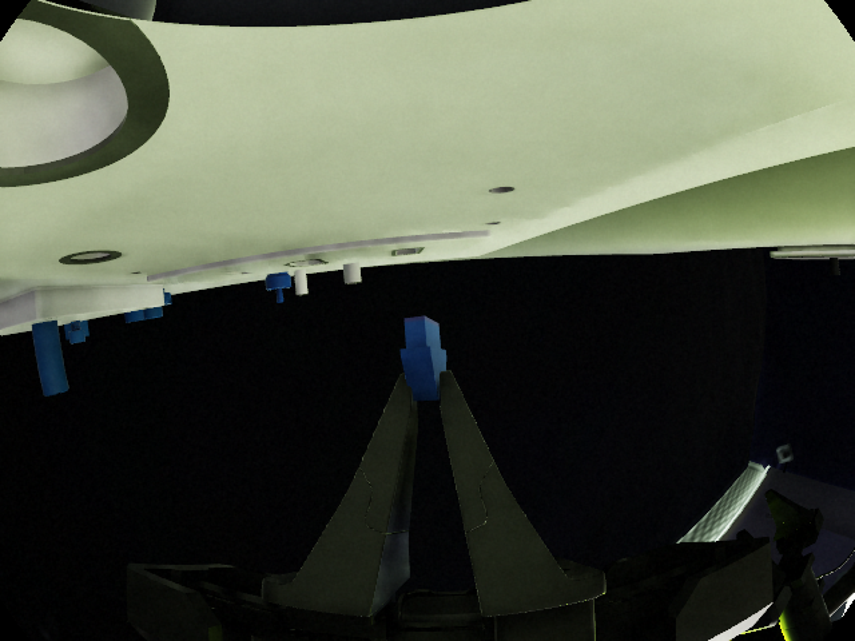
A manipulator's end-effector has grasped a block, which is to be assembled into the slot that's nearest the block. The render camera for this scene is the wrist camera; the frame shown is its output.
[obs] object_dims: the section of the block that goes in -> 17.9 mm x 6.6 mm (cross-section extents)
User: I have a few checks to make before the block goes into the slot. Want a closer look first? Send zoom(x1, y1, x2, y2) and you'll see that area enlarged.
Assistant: zoom(240, 170, 530, 460)
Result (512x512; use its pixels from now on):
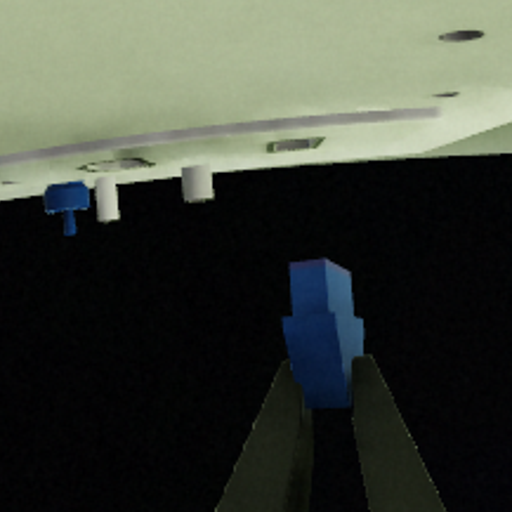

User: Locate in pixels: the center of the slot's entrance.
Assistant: (294, 145)

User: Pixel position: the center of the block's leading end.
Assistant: (321, 267)

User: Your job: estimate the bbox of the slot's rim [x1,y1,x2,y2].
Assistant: [275, 138, 316, 151]

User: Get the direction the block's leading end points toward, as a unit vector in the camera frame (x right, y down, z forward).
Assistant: [-0.08, -0.98, 0.16]

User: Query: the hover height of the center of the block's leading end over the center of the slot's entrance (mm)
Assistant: 24.2

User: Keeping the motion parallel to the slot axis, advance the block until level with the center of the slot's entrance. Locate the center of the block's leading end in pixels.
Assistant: (308, 138)

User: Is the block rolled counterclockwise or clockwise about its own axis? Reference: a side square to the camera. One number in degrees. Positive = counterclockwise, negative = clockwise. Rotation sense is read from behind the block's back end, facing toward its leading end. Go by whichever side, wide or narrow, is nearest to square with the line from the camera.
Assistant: 16

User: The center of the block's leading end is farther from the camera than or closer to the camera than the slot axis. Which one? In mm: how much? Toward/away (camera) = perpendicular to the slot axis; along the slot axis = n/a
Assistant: Unclear from this view: probably between 26.0 mm closer and 5.0 mm closer. A closer look or another angle would help.

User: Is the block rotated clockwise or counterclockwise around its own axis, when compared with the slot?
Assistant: Counterclockwise

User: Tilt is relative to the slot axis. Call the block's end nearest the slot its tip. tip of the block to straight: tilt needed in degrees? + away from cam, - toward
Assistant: -15°

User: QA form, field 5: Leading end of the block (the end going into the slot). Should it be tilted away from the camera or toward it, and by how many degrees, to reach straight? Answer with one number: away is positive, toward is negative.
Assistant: -15°

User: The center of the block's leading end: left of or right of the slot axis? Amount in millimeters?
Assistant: 2.9 mm right

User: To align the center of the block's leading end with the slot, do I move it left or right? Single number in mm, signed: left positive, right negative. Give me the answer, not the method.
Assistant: 2.9

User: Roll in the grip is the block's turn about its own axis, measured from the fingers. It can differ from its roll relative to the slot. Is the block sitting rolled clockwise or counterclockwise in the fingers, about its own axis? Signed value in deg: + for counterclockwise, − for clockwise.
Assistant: 12

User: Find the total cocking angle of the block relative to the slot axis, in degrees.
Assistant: 15
